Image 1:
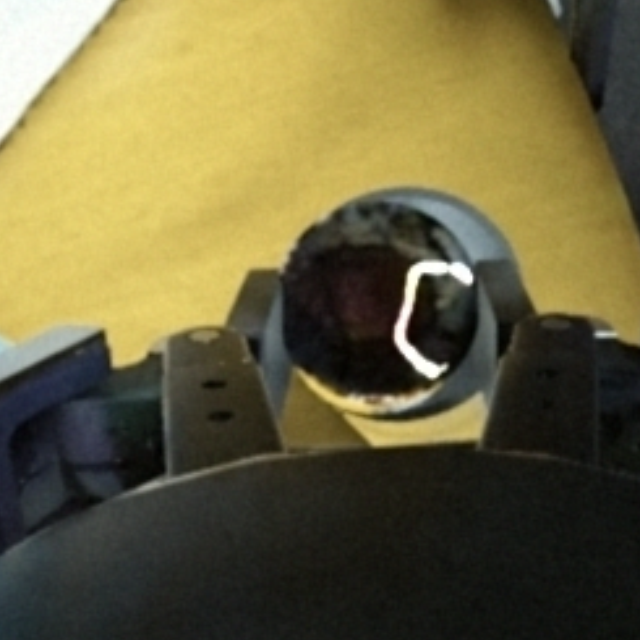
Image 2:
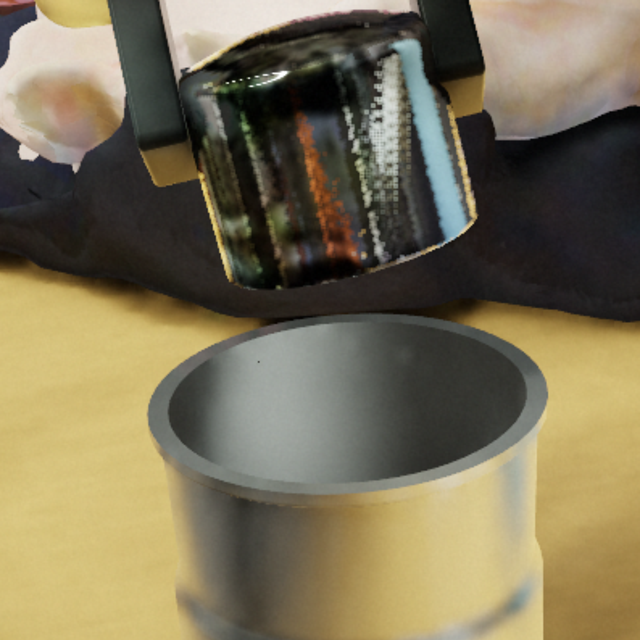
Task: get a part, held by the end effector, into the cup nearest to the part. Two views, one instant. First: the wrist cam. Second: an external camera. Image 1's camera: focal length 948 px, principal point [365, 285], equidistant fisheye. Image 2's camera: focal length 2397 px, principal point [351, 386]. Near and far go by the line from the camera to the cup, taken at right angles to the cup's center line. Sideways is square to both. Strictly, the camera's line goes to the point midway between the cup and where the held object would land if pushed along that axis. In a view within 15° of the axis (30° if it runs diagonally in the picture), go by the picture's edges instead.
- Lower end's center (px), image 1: [374, 323]
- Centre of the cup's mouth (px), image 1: [400, 300]
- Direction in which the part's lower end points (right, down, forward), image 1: [-0.02, 0.17, 0.99]
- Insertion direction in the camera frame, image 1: [0.17, 0.34, 0.93]
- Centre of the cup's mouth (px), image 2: [347, 403]
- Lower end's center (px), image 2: [353, 247]
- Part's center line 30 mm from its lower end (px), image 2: [299, 47]
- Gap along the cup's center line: 19.3 mm
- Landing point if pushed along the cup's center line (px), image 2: [361, 367]
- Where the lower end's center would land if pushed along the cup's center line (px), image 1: [388, 349]
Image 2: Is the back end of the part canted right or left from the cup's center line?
Left
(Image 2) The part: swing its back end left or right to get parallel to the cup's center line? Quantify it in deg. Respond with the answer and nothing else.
Right, 11 degrees
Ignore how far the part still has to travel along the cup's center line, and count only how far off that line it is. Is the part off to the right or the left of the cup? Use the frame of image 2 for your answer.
It's off to the right.
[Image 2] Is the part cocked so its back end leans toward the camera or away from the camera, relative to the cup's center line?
Away
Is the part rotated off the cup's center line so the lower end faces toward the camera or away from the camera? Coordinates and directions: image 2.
Toward
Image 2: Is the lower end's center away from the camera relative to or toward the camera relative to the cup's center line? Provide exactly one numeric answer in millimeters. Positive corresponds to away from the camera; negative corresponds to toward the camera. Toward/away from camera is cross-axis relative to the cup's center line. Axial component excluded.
+11.6
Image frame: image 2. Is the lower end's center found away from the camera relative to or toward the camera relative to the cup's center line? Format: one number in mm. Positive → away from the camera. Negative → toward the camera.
+11.6
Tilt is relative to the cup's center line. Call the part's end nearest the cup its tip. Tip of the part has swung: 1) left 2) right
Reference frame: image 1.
1
